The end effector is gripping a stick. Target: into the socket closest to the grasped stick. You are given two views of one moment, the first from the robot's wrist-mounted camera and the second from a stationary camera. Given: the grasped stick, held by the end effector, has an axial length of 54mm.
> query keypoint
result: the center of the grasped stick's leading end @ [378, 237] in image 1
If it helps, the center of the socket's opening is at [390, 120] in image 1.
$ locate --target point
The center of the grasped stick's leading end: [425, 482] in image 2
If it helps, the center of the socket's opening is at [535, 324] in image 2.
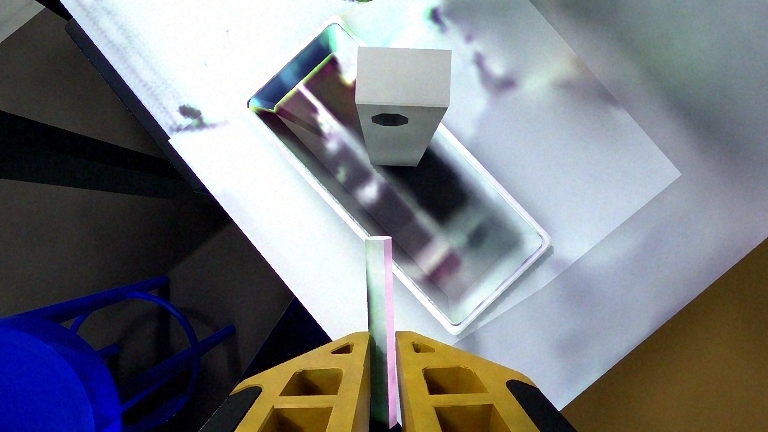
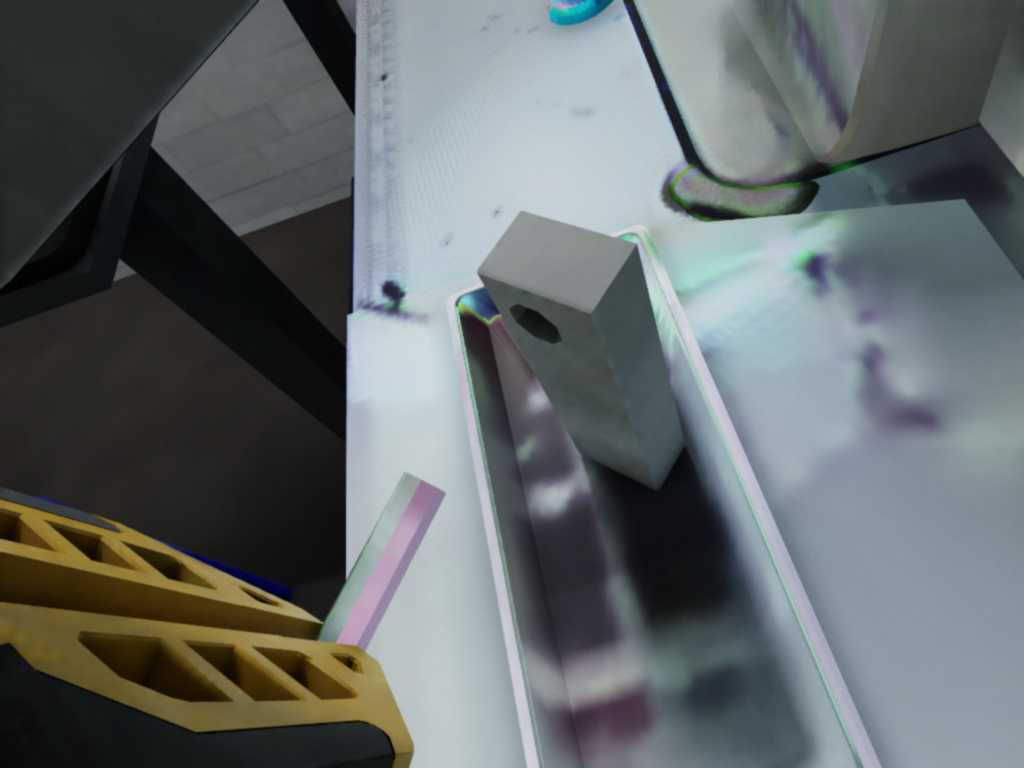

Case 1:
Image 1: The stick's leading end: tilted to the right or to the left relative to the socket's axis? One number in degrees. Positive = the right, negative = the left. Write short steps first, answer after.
Leading end at [378, 237]
50 mm back along its center line: [383, 406]
If it were straight, that would be at [370, 418]
The difference has a component of 12.9 px to the right
At about 3.49 px/mm, that's 12.9 / 3.49 = 3.7 mm
Its rear end leans asin(3.7 / 50) = 4° that way, so its leading end points to the left
Answer: -4

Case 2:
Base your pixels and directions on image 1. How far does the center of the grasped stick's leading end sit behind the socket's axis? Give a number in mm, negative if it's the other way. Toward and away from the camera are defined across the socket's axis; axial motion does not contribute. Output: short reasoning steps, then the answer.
Image 1: leading end at [378, 237], socket at [390, 120]
Image 2: leading end at [425, 482], socket at [535, 324]
Let g be the gap along the axis, d the offset away from image 1's camera, and s the offset to the right in image 1
s ≈ -1.9 mm
In image 1 it looks 31.9 mm out along the axis: 0.95 g + 0.33 d = 31.9
In image 2 it looks -0.4 mm across the axis (right is positive): 0.54 d + 0.84 s = -0.4
Solving: g = 32.8 mm, d = 2.2 mm
Answer: 2.2

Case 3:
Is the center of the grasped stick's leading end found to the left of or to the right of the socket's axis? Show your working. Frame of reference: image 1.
Leading end at [378, 237], socket at [390, 120]
Gap along the axis ≈ 32.9 mm
Pushed straight in, it lands at [383, 122]
Its miss has a component of 6.7 px to the left
Scale that way ≈ 3.54 px/mm
Offset = 6.7 / 3.54 = 1.9 mm
Answer: left

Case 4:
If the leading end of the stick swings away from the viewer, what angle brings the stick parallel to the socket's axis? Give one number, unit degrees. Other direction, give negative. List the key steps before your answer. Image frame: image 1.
If it were straight, the stick would be seen about 92° from end-on
It's seen about 98° from end-on
Its rear end leans 98 - 92 = 6° away from the viewer, so its leading end points toward the viewer
Answer: 6
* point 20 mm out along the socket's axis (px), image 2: [472, 417]
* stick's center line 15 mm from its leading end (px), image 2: [381, 566]
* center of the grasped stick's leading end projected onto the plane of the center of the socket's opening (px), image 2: [530, 328]
